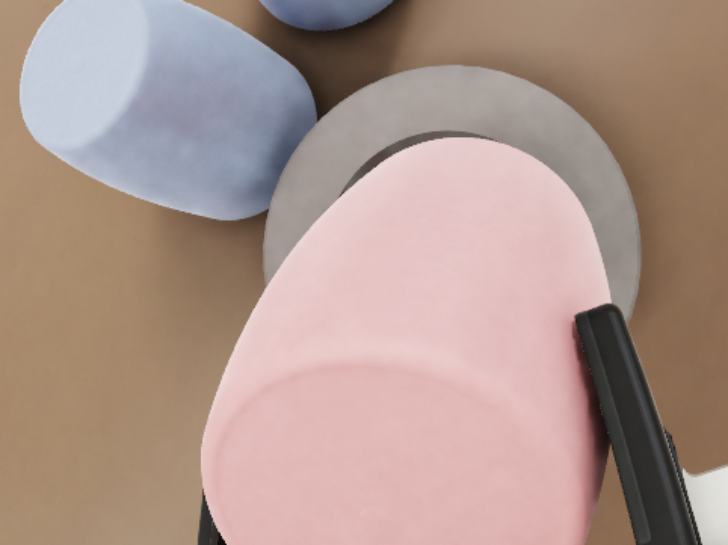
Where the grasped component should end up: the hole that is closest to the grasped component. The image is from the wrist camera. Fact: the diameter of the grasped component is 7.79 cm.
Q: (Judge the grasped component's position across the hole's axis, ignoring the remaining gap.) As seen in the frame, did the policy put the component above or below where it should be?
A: Below

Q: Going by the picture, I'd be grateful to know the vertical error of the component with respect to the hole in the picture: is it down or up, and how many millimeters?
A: Down, 7.1 mm

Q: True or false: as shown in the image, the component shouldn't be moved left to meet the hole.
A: False

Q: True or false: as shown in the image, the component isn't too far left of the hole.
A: True

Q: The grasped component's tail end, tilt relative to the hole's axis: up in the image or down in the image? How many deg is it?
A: 18° down

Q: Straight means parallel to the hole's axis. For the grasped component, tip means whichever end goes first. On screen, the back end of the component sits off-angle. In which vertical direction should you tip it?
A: Up
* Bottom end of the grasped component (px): [462, 274]
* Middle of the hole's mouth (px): [444, 253]
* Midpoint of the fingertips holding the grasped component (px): [410, 386]
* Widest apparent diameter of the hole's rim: 247 px
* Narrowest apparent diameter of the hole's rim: 244 px
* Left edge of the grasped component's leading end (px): [331, 274]
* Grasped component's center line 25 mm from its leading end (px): [452, 305]
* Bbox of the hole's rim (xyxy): [325, 131, 569, 377]
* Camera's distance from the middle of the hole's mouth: 20.0 cm
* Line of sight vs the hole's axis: 8°

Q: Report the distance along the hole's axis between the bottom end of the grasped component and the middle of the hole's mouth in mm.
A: Unclear from nearly end-on: probably 14 to 35 mm. A look from the side would help.
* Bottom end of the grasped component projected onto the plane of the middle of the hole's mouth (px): [471, 274]
